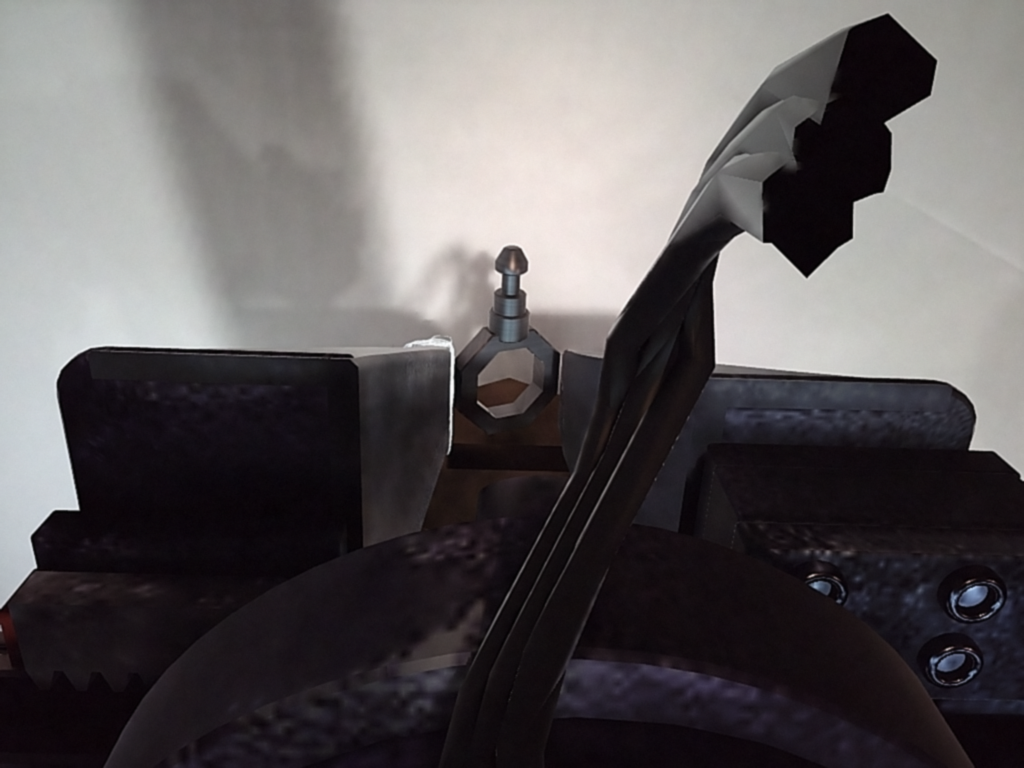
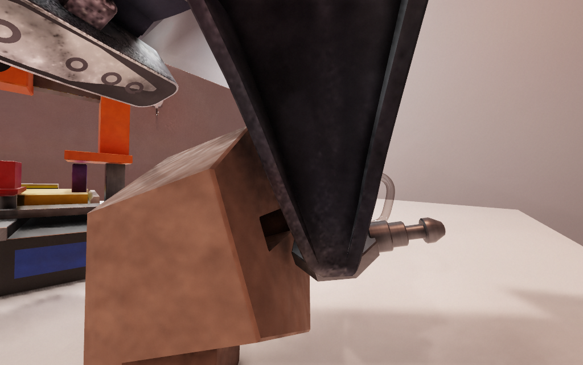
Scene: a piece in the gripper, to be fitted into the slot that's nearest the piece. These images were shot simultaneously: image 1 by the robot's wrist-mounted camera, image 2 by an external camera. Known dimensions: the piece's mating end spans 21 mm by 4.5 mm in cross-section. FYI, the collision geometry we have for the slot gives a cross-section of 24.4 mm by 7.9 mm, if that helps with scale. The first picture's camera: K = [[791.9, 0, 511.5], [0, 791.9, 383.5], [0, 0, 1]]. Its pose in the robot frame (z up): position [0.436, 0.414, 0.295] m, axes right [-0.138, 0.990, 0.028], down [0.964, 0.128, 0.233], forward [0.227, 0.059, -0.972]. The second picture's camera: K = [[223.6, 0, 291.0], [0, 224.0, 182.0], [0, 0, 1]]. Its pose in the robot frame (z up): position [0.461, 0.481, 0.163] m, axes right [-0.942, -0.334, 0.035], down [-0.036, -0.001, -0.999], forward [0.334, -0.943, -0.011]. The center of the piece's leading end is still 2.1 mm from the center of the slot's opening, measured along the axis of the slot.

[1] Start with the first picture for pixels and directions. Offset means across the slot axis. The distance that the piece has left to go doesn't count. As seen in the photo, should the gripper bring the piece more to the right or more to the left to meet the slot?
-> It should bring it more to the right.

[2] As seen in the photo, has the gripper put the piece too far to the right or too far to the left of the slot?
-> It has put it too far to the left.
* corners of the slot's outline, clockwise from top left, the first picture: [447, 443], [572, 446], [575, 472], [445, 468]
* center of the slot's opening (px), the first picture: [510, 457]
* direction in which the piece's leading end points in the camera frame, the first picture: [-0.05, 0.89, 0.45]
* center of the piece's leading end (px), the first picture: [504, 426]
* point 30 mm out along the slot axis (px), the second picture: [392, 193]

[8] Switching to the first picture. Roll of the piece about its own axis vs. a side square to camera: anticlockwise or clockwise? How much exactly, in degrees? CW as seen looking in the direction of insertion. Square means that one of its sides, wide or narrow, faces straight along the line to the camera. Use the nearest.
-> 27° anticlockwise

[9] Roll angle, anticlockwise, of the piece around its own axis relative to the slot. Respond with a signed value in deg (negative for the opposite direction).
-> 25

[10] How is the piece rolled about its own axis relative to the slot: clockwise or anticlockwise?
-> anticlockwise
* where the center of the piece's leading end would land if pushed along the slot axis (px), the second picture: [288, 249]

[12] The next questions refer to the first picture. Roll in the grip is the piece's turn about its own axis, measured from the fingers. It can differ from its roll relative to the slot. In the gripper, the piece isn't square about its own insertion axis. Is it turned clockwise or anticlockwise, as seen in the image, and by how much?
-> anticlockwise, 24°

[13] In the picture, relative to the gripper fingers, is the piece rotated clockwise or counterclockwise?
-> It's rotated counterclockwise.
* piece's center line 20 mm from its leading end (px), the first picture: [508, 332]
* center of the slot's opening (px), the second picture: [279, 224]

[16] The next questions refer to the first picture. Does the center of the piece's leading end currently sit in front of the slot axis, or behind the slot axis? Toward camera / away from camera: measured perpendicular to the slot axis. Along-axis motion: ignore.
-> behind

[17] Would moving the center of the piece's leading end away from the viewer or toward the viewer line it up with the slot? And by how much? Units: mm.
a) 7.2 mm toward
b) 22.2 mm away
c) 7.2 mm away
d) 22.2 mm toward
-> a

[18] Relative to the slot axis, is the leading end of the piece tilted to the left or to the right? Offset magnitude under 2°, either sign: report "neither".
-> neither
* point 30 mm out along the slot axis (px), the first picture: [517, 318]

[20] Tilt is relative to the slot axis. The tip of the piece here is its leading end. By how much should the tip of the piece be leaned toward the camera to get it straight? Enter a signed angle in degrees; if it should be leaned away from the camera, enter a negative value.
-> -6°

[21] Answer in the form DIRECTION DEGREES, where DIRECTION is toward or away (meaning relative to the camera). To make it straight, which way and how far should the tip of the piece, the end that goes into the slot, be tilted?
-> away 6
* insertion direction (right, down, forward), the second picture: [-0.93, 0.30, 0.23]
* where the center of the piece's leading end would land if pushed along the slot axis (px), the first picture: [503, 434]
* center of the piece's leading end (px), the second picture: [295, 247]
